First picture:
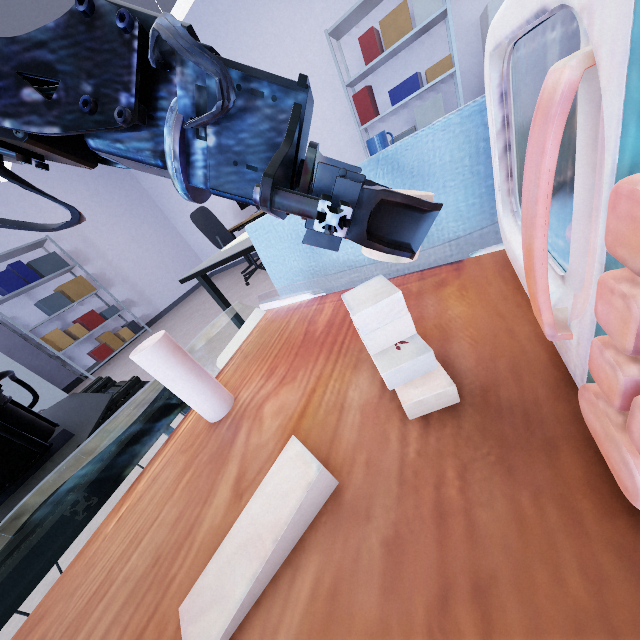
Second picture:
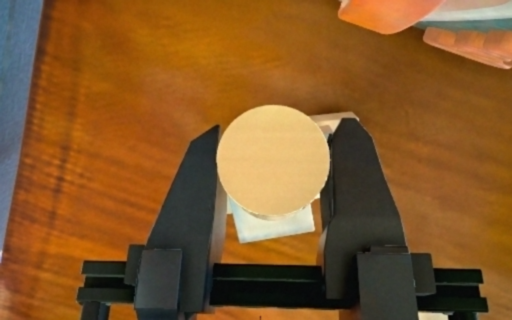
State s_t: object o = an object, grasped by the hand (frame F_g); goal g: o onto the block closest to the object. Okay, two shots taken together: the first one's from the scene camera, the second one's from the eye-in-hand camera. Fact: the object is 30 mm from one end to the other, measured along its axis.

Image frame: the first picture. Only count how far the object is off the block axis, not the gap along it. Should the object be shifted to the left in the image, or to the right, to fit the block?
It should be shifted to the left.

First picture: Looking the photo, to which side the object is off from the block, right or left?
Right
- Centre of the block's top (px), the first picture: (367, 293)
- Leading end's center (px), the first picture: (388, 253)
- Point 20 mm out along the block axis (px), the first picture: (354, 264)
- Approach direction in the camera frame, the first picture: [0.45, 0.75, 0.48]
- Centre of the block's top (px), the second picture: (270, 204)
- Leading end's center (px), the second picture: (272, 176)
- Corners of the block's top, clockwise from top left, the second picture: (223, 176), (303, 162), (315, 231), (239, 244)
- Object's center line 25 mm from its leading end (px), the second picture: (272, 162)
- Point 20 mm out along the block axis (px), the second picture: (271, 229)
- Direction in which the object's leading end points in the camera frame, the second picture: [0.04, 0.19, 0.98]
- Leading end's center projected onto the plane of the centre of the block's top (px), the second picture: (272, 159)
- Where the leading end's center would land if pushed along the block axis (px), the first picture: (398, 280)
